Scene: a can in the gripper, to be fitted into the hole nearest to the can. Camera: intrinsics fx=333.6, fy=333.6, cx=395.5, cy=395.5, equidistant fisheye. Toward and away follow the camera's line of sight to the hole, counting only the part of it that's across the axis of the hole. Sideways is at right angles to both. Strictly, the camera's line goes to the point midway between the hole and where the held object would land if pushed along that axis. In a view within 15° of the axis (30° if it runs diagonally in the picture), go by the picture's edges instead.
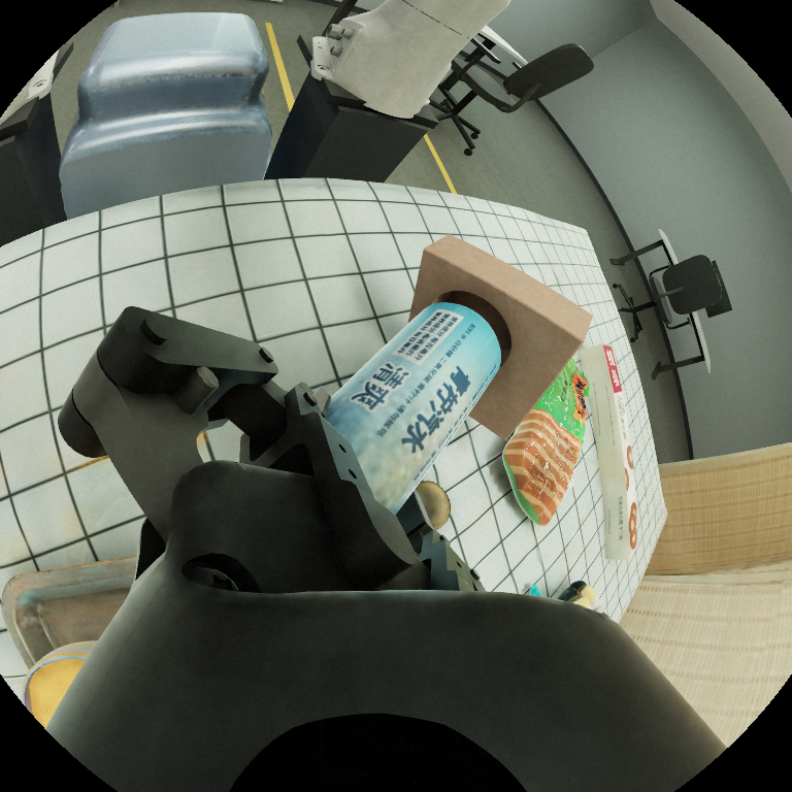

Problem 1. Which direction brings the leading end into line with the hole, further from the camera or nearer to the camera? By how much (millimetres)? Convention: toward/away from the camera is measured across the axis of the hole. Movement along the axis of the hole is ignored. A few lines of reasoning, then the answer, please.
Leading end at [461, 339], hole at [467, 333]
Gap along the axis ≈ 7.9 mm
Pushed straight in, it lands at [467, 332]
Its miss has a component of 0.8 px nearer to the camera
Scale that way ≈ 1.26 px/mm
Offset = 0.8 / 1.26 = 0.6 mm
Answer: 0.6 mm further

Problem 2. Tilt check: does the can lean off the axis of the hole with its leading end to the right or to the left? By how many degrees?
2° left

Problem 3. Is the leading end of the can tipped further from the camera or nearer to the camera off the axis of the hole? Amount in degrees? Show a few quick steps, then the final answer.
Leading end at [461, 339]
50 mm back along its center line: [411, 397]
If it were straight, that would be at [410, 394]
The difference has a component of 2.1 px further from the camera
At about 1.15 px/mm, that's 2.1 / 1.15 = 1.8 mm
Its tail end leans asin(1.8 / 50) = 2° that way, so its leading end points nearer to the camera
Answer: 2° nearer

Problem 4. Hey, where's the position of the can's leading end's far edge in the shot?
[442, 359]

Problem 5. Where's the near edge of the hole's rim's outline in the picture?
[493, 306]

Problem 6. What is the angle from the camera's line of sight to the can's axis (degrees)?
46

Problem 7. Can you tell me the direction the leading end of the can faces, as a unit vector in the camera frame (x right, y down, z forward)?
[0.59, -0.65, 0.49]
